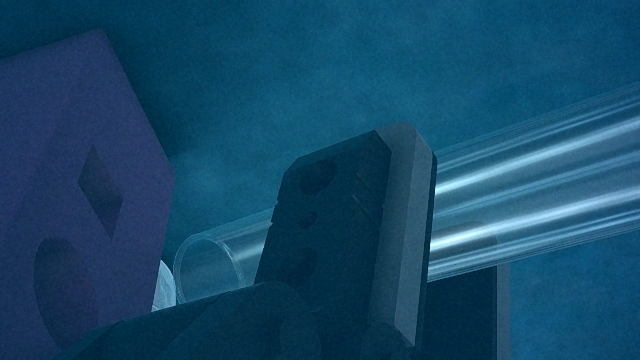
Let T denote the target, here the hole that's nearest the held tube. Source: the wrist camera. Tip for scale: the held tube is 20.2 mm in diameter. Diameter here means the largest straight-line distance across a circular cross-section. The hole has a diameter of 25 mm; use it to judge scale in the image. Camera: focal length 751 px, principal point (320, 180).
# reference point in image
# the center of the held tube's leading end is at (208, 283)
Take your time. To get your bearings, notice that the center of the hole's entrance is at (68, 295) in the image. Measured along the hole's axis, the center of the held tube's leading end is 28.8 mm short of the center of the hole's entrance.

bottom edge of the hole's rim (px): (83, 356)
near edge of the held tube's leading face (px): (174, 294)
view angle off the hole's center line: 64 deg
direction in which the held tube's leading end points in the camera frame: [-0.81, 0.29, 0.50]
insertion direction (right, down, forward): [-0.96, 0.27, 0.11]
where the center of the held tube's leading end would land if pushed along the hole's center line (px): (73, 320)
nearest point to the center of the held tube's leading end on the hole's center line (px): (202, 257)
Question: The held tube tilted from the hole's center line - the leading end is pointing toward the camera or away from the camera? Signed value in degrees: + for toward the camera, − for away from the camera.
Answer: -24
